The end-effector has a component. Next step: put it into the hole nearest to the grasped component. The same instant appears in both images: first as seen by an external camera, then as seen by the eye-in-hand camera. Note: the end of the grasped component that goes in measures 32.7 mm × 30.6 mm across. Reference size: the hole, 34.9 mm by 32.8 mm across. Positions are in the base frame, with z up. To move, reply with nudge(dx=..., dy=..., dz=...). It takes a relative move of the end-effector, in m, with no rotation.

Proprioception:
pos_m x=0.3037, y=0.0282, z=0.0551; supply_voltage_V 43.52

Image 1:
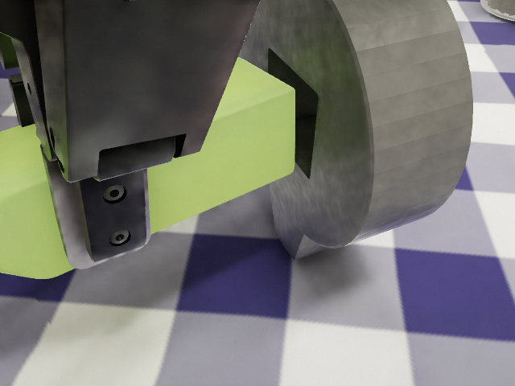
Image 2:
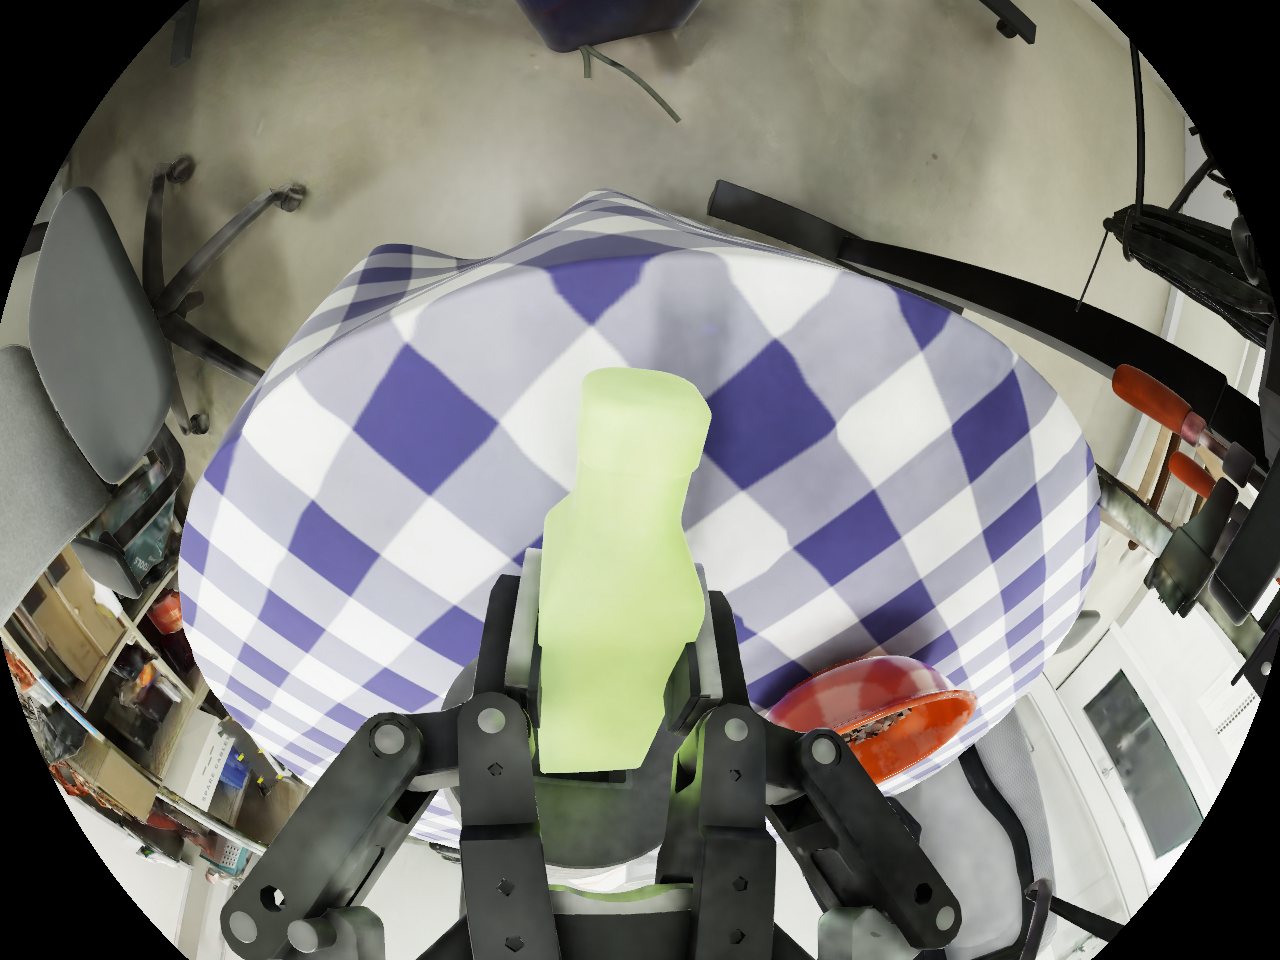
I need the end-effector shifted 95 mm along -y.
nudge(dx=0.0000, dy=-0.0950, dz=0.0000)
